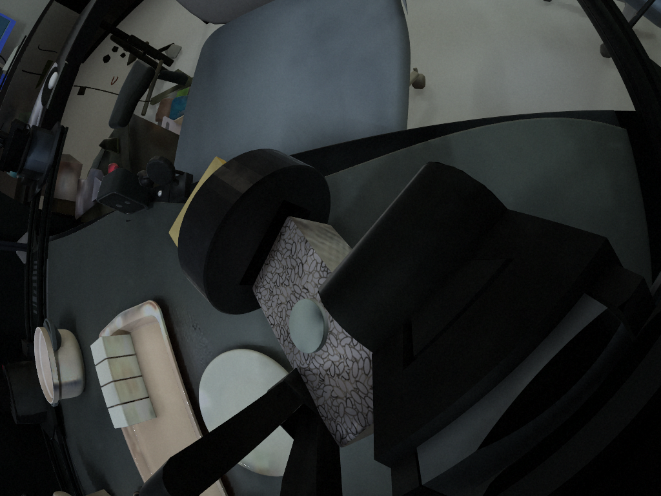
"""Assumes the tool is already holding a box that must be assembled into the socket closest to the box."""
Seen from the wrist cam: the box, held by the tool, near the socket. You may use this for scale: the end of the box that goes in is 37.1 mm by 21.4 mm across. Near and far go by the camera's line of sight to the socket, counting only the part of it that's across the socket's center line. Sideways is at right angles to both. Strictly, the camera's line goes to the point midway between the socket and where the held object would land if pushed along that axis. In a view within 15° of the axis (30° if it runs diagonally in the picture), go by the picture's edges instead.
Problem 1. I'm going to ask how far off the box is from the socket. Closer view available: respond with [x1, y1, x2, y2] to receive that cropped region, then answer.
[200, 160, 500, 460]
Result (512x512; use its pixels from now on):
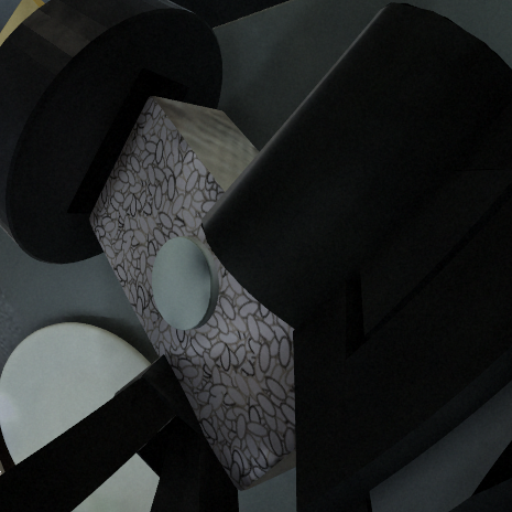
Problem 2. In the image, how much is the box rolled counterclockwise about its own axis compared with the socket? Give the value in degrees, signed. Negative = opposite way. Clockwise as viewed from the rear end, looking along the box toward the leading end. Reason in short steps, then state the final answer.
Across its leading end, its midline runs from (123, 221) to (187, 100)
Matched to the socket, that would run from (110, 219) to (199, 105)
So it's rolled about 12° counterclockwise
So: 12
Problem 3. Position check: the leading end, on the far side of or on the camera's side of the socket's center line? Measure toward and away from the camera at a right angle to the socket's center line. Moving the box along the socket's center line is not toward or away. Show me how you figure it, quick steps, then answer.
Leading end at (152, 164), socket at (130, 147)
Gap along the axis ≈ 6.4 mm
Pushed straight in, it lands at (134, 151)
Its miss has a component of 6.1 px away from the camera
Scale that way ≈ 2.14 px/mm
Offset = 6.1 / 2.14 = 2.9 mm
So: far side
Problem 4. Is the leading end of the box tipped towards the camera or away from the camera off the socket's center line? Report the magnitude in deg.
away, 15°
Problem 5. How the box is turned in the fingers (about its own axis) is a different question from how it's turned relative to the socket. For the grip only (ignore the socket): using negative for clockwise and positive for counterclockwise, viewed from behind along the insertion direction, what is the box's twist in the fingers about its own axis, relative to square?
14°
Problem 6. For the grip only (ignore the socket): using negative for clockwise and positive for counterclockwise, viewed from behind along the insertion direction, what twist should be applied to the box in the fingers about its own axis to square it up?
-14°
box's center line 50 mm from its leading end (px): (264, 329)
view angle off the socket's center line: 58°
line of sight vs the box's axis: 48°
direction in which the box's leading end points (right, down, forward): [-0.49, -0.60, 0.63]
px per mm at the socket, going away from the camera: 2.2
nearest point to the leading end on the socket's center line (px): (148, 161)
